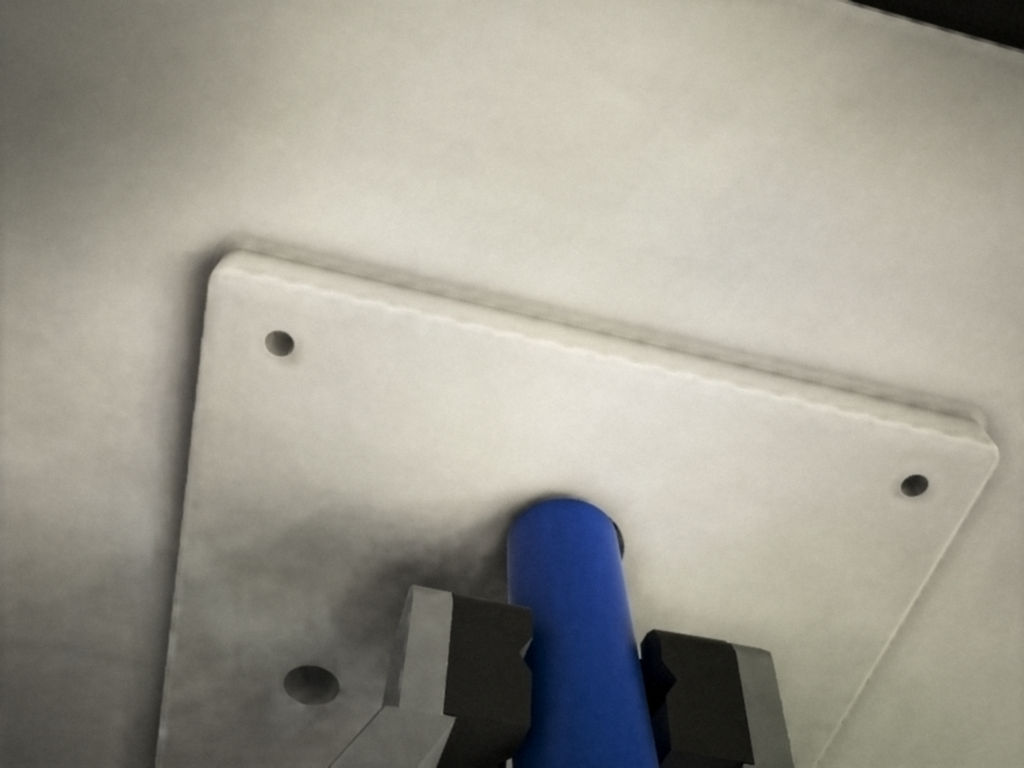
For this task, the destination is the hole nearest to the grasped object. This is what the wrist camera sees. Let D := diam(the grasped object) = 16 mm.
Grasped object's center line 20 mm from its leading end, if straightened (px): (567, 640)
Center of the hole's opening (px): (565, 550)
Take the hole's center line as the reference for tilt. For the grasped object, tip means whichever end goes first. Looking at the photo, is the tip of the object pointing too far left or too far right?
It's pointing too far left.
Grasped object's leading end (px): (561, 541)
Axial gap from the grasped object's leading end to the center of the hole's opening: 2 mm
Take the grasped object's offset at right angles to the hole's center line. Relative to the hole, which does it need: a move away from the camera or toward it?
away
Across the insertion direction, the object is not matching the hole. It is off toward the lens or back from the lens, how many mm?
Toward the lens, 3 mm.
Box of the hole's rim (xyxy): [507, 503, 622, 593]
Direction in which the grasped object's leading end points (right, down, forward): [-0.02, -0.49, 0.87]
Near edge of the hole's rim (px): (562, 503)
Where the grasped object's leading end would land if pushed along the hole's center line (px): (561, 534)
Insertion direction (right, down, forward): [0.01, -0.49, 0.87]
